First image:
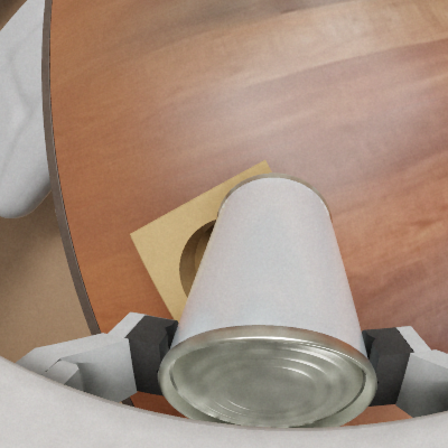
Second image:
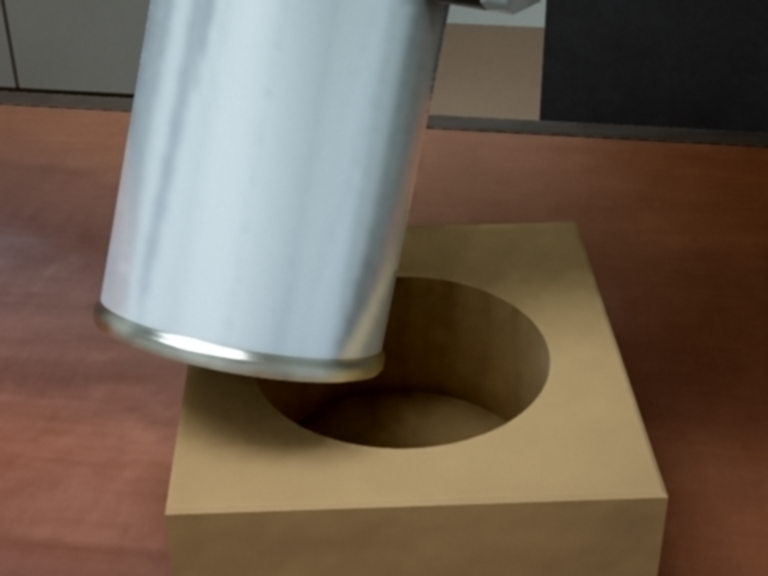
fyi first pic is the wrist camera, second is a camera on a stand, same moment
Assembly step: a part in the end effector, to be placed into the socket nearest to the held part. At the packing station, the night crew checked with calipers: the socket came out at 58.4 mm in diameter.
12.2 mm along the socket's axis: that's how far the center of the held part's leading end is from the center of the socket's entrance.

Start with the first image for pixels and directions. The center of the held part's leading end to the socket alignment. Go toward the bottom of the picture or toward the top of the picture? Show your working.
Leading end at [274, 226], socket at [233, 273]
Gap along the axis ≈ 12.2 mm
Pushed straight in, it lands at [274, 225]
Its miss has a component of 48.9 px toward the top of the picture
Scale that way ≈ 1.95 px/mm
Offset = 48.9 / 1.95 = 25.1 mm
Answer: Down

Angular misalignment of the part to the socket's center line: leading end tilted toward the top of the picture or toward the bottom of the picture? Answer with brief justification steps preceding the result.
Leading end at [274, 226]
50 mm back along its center line: [271, 301]
If it were straight, that would be at [270, 235]
The difference has a component of 69.2 px toward the bottom of the picture
At about 3.06 px/mm, that's 69.2 / 3.06 = 22.6 mm
Its back end leans asin(22.6 / 50) = 27° that way, so its leading end points toward the top of the picture
Answer: Up

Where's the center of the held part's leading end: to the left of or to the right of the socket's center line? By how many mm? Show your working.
Leading end at [274, 226], socket at [233, 273]
Gap along the axis ≈ 12.2 mm
Pushed straight in, it lands at [274, 225]
Its miss has a component of 41.2 px right
Scale that way ≈ 1.97 px/mm
Offset = 41.2 / 1.97 = 20.9 mm
Answer: 20.9 mm right
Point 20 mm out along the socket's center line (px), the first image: [227, 282]
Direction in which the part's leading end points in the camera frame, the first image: [0.02, -0.34, 0.94]
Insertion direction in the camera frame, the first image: [0.02, 0.12, 0.99]
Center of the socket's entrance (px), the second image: [401, 354]
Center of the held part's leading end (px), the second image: [239, 343]
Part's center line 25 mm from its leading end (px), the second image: [263, 209]
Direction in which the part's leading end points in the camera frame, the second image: [-0.19, 0.97, 0.13]
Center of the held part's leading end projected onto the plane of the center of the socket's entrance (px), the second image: [243, 396]
